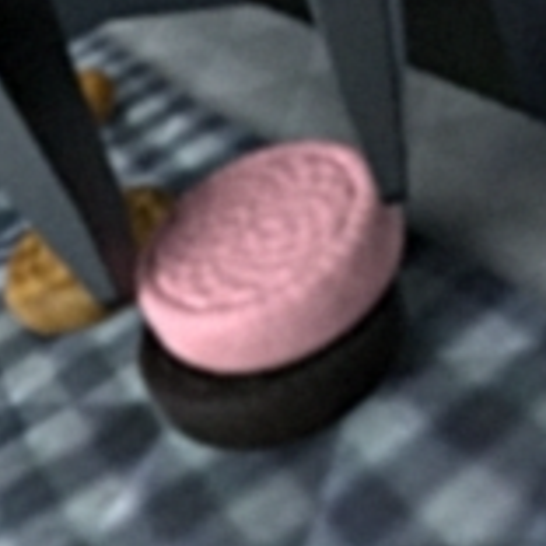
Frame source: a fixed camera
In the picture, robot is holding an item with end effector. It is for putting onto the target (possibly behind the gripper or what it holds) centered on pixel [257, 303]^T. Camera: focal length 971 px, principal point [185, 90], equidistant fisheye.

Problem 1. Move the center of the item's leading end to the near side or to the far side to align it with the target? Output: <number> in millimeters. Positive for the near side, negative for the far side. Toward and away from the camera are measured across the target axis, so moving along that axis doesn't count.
2

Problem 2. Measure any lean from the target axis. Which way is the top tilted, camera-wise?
Toward the camera.

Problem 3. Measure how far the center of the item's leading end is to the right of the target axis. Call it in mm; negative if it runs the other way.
5

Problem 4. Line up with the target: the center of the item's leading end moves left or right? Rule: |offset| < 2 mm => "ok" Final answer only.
left

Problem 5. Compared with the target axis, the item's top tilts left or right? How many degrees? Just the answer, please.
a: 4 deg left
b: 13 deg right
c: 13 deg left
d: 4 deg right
a
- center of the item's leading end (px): [280, 272]
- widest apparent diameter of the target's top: 272 px
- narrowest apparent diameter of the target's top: 156 px
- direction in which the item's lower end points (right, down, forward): [0.46, 0.79, 0.41]
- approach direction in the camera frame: [0.40, 0.84, 0.36]
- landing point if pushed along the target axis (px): [285, 283]
